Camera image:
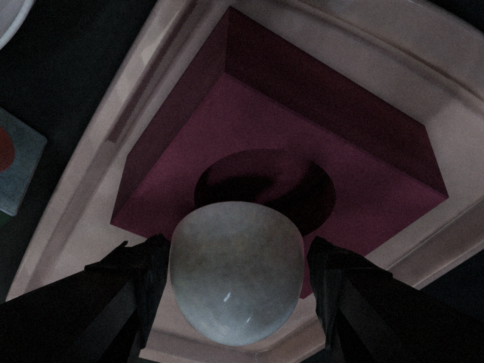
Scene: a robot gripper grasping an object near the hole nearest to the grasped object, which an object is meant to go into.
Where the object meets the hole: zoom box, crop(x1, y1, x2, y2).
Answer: crop(70, 63, 370, 363)
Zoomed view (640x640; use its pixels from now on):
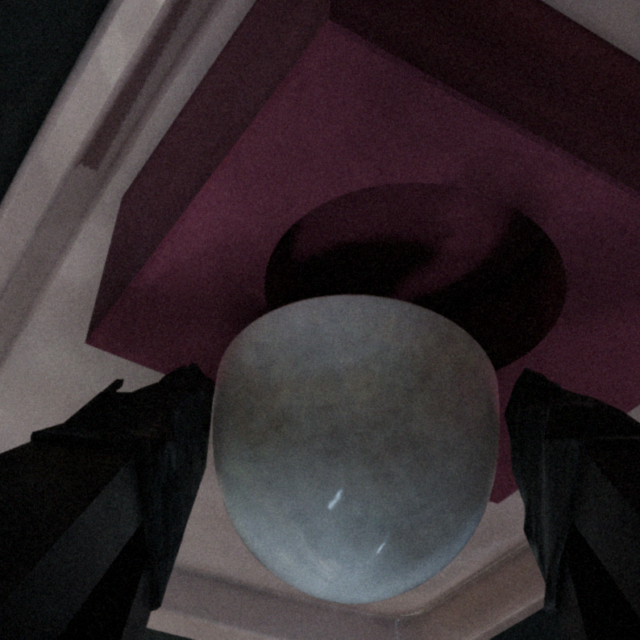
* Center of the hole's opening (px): (413, 294)
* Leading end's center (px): (356, 386)
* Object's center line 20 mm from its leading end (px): (351, 511)
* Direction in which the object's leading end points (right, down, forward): [0.02, -0.69, 0.72]
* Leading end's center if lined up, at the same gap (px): (414, 339)
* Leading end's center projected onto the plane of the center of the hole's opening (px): (357, 342)
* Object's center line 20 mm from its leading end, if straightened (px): (351, 514)

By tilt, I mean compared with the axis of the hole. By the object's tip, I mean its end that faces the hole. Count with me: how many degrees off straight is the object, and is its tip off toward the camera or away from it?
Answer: 2 degrees, away from the camera.

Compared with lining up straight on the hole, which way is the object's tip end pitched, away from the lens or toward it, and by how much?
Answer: Away from the lens, 2°

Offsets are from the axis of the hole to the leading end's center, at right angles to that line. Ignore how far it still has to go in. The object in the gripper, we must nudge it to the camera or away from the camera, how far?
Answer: To the camera, 10.3 mm.

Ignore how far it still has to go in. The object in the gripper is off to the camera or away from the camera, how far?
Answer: Away from the camera, 10.3 mm.
